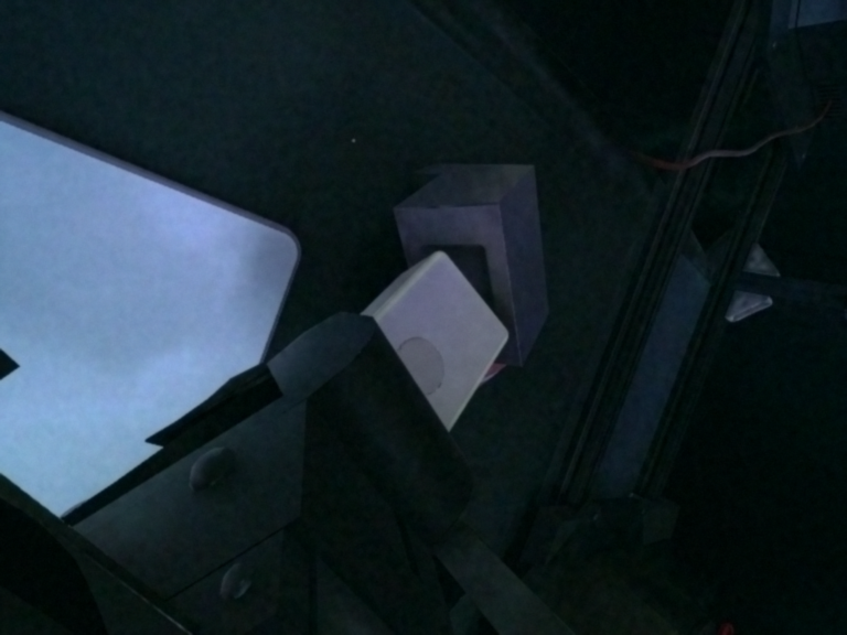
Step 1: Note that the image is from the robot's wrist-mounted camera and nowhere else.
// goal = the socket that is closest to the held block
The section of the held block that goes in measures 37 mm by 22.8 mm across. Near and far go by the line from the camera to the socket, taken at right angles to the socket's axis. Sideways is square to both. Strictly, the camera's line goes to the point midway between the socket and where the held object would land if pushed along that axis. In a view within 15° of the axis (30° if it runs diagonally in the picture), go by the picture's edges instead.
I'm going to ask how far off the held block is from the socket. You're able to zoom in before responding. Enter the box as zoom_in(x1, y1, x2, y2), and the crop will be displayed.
zoom_in(380, 190, 590, 400)
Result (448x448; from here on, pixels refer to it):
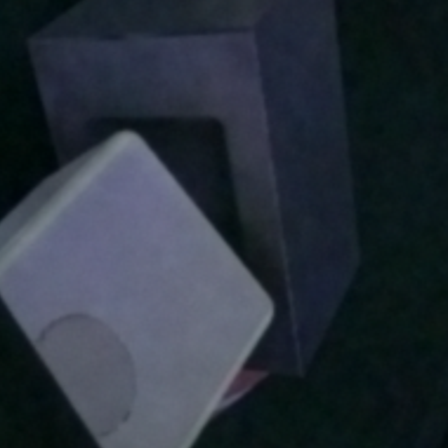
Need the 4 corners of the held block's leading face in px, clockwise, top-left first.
[53, 175], [138, 121], [282, 305], [186, 338]
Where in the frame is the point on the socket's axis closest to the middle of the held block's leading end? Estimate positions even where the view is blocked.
[161, 238]
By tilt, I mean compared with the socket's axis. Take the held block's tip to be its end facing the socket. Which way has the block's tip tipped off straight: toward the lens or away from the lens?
Toward the lens, by 8°.
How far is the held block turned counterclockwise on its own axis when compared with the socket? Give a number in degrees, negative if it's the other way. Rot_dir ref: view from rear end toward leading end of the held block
29
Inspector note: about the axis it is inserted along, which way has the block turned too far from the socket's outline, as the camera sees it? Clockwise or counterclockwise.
counterclockwise
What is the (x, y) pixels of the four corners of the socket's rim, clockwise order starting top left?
[81, 117], [221, 115], [257, 328], [130, 315]
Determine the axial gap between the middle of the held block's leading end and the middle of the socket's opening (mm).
4 mm
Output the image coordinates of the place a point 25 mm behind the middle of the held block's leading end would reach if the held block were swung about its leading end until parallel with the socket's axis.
[91, 329]
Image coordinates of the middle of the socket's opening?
[171, 225]
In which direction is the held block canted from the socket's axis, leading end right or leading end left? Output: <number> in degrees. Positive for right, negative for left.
1
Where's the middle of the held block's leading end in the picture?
[164, 238]
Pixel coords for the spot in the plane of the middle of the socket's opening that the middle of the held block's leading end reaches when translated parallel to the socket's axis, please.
[174, 225]
